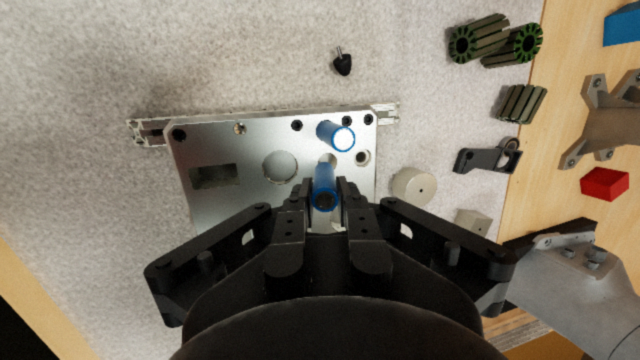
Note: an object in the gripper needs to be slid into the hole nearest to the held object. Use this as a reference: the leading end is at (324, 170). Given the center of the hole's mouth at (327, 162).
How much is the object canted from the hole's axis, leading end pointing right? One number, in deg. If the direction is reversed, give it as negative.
+14
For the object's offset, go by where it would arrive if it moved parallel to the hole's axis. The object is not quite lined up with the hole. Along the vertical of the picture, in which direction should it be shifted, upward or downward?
Upward
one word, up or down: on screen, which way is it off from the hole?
down
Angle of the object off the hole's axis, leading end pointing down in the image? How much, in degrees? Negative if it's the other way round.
-1
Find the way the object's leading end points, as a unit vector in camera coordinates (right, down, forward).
[0.01, -0.35, 0.94]
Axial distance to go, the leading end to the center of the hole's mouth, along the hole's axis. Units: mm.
Can't tell exactly from this far: roughly 0 to 12 mm. A closer look would settle it.
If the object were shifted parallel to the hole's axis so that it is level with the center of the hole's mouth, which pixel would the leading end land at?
(323, 169)
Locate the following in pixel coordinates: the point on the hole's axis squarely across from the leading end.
(328, 163)
